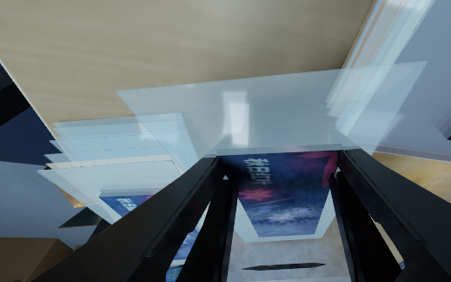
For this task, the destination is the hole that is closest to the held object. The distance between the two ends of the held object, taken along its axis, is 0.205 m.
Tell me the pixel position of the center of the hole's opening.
[283, 266]

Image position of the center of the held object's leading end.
[283, 240]

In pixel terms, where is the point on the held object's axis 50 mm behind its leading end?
[282, 227]

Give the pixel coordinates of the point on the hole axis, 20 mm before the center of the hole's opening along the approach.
[283, 259]

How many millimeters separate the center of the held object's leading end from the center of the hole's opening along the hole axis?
Unclear from nearly end-on: roughly 0 to 21 mm. A side view would settle it.

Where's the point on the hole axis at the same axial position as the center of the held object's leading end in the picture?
[283, 266]

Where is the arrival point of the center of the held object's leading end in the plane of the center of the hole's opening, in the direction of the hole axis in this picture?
[283, 240]

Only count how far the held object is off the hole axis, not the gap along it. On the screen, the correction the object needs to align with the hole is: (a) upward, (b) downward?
(b) downward

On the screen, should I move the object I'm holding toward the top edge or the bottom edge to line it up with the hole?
bottom

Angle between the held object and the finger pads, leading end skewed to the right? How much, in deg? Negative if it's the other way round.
-1

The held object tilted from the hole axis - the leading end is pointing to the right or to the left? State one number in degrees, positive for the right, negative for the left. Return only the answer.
0

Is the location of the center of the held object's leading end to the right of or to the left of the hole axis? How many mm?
Right, 0.2 mm

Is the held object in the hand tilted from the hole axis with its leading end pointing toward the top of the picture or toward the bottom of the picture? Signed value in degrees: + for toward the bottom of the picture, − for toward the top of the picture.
-8
